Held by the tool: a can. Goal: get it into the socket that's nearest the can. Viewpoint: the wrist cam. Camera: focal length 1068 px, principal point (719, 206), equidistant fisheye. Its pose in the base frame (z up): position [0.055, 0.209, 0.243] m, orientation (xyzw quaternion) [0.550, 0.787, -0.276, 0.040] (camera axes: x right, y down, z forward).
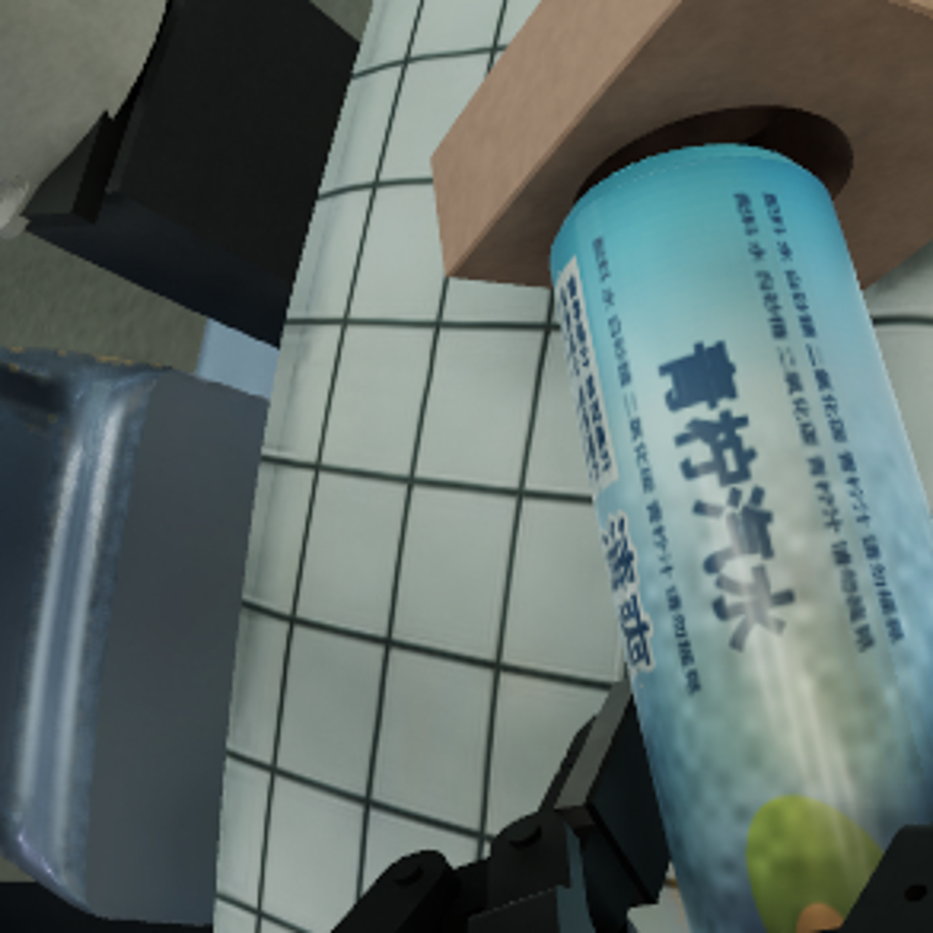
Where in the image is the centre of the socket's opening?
(714, 195)
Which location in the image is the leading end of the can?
(686, 216)
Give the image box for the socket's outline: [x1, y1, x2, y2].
[570, 106, 853, 268]
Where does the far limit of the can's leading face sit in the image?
(703, 271)
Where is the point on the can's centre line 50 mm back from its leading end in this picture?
(750, 469)
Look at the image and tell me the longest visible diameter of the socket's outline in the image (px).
290 px
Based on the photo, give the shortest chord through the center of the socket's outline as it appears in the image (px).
147 px
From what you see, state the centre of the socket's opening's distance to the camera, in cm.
20.0 cm
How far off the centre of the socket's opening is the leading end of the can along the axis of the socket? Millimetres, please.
2.7 mm
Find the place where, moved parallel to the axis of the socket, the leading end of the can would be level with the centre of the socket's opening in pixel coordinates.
(683, 204)
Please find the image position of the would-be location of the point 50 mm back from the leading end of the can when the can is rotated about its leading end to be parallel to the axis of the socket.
(754, 468)
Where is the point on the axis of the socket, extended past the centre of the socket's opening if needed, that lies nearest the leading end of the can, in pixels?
(717, 207)
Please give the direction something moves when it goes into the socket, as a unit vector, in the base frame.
[-0.77, -0.64, 0.00]
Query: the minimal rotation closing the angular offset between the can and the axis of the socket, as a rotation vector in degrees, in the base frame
[0, 0, 1]
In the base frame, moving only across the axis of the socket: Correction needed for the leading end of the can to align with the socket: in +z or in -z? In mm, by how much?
-z, 1.5 mm
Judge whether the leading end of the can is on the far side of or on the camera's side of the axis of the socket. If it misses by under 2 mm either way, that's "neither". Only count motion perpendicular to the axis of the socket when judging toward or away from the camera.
neither
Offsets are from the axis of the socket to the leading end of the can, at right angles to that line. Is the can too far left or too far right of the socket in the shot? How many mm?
Left, 6.1 mm
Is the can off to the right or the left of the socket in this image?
The left
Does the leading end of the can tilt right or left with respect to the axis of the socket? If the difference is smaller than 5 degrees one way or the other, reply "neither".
neither
